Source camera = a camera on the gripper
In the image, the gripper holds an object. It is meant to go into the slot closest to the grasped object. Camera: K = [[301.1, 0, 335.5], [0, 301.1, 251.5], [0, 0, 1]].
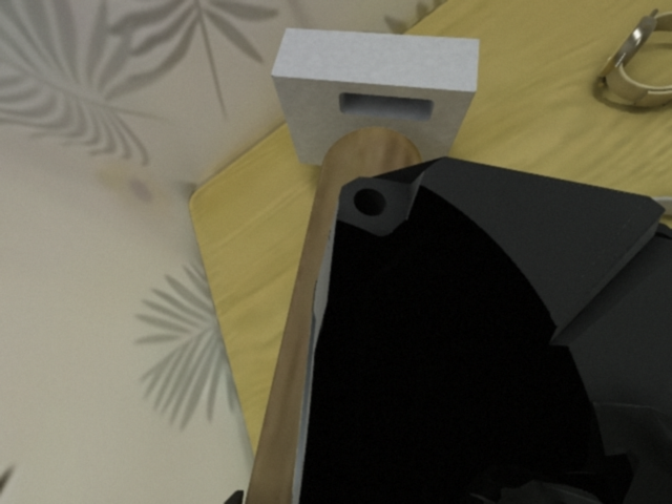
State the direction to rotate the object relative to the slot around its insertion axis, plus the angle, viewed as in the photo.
clockwise, 2.3°
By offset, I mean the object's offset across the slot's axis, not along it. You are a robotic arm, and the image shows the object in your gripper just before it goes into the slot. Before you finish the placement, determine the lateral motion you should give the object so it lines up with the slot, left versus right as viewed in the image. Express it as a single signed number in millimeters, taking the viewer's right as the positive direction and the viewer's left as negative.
+1.1 mm
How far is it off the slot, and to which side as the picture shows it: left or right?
1.1 mm to the left
